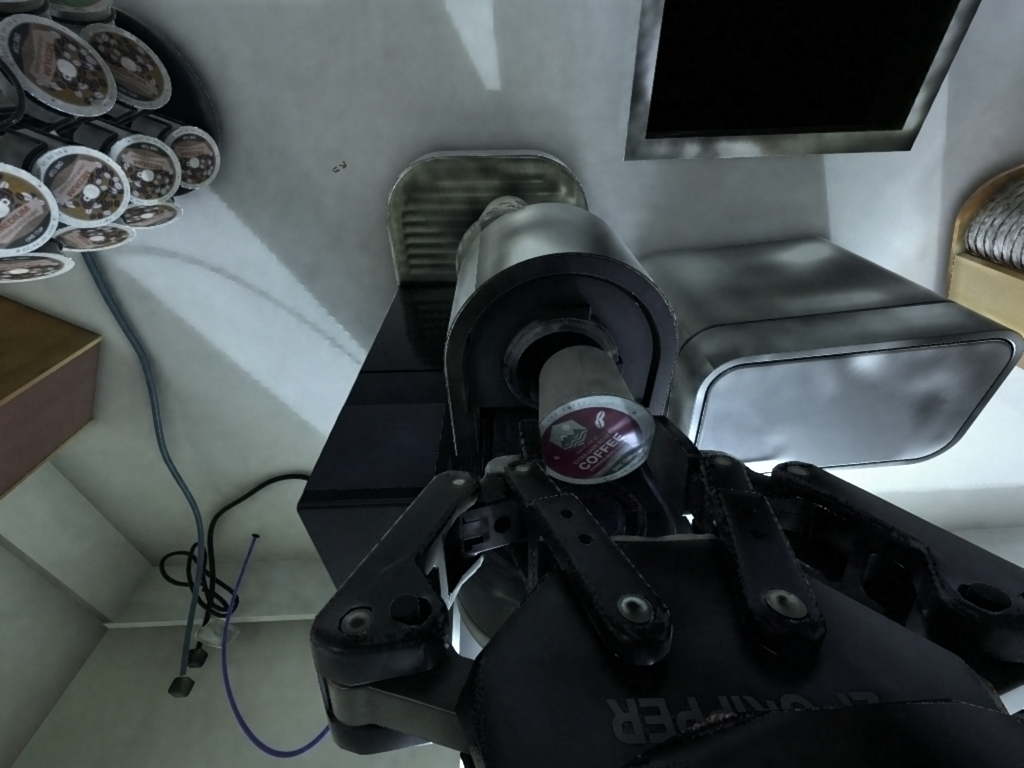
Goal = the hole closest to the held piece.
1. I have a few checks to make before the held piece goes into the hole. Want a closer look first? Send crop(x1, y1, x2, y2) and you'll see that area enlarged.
crop(490, 270, 690, 470)
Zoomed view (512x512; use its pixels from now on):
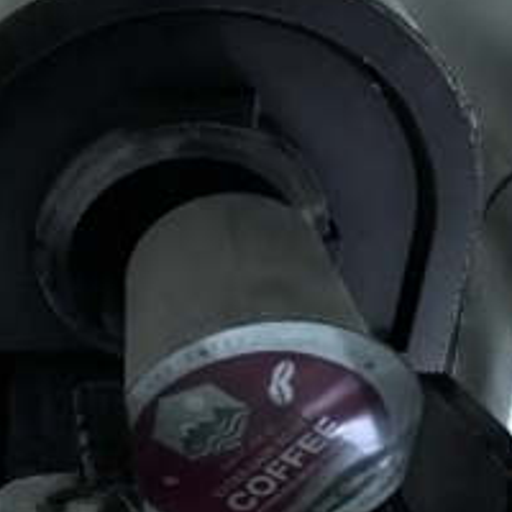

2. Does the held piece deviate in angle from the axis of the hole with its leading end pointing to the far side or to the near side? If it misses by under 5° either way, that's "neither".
neither

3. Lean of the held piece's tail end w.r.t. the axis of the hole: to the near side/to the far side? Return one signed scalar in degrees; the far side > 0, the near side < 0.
1

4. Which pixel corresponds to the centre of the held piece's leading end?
(224, 274)

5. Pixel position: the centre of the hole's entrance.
(184, 261)

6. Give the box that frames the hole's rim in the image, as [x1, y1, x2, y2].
[68, 157, 300, 350]

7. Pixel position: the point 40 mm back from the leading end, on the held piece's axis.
(260, 423)

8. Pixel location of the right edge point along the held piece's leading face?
(322, 251)

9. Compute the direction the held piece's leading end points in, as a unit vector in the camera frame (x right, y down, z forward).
[-0.02, -0.61, 0.79]

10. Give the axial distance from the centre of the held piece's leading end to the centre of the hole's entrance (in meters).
0.0076 m

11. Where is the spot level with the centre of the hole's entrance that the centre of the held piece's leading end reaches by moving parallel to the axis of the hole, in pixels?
(218, 252)
